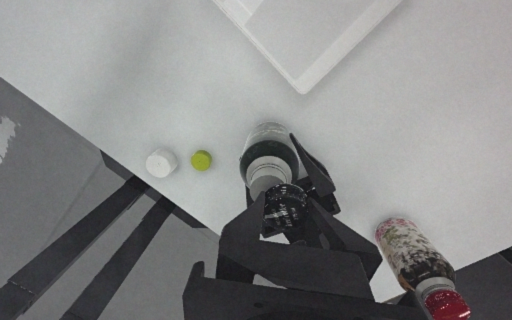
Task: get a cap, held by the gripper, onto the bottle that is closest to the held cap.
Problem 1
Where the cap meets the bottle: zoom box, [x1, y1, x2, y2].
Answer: [200, 140, 340, 280]
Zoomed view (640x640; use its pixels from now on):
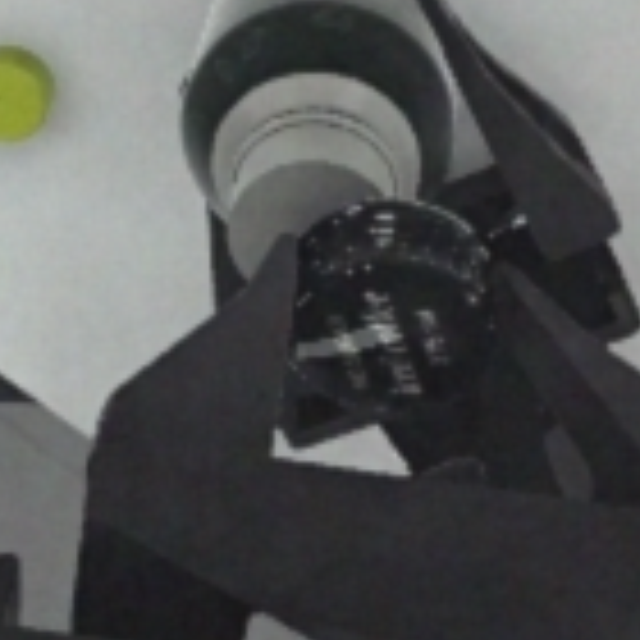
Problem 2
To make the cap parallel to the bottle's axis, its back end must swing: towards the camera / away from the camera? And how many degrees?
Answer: Towards, 10°
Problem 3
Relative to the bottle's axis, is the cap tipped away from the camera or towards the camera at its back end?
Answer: Away
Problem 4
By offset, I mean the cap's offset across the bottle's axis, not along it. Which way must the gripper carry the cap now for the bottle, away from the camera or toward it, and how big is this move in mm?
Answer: Toward the camera, 4.7 mm.
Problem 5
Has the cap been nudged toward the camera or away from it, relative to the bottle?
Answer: Away from it
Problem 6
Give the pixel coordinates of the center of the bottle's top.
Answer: (312, 236)
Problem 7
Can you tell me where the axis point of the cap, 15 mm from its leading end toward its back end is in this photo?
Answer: (389, 328)
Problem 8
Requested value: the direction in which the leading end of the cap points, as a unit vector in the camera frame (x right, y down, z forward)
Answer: [0.07, -0.56, 0.83]
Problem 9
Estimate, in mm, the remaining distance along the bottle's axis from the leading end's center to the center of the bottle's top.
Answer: 4.3 mm
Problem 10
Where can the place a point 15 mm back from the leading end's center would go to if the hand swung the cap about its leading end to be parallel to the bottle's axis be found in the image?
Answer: (389, 317)
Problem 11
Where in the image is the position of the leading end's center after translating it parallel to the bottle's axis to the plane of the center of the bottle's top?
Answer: (385, 257)
